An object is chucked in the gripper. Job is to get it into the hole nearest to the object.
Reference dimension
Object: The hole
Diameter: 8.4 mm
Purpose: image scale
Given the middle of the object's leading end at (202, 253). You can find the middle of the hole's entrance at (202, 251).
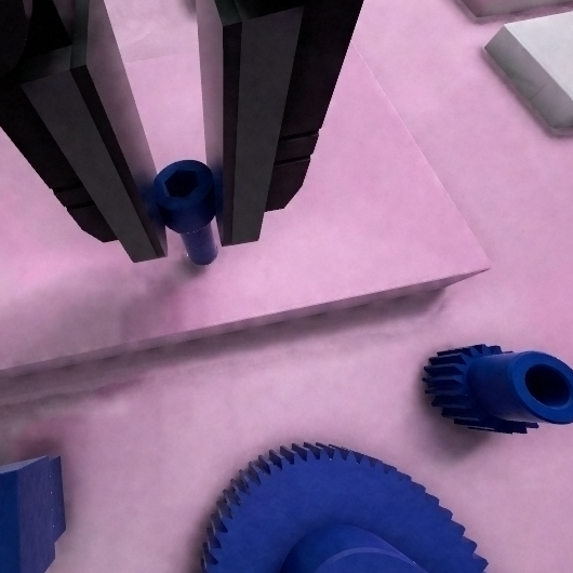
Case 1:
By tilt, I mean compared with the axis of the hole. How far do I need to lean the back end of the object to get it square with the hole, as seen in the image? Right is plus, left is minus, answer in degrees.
13.1°

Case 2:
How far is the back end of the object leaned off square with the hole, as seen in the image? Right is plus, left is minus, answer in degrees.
-13.1°

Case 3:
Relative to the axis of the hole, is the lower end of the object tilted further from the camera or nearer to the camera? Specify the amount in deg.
1.5° nearer

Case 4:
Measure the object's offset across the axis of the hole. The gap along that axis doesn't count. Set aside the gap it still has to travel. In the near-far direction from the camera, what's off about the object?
It's too near the camera.

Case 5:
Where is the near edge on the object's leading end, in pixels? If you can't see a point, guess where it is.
(200, 265)

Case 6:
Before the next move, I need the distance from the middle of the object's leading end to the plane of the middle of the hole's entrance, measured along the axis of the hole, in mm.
2

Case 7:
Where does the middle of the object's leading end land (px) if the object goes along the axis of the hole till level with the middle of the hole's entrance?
(202, 256)

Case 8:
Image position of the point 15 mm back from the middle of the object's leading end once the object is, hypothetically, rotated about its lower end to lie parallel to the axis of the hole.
(207, 222)
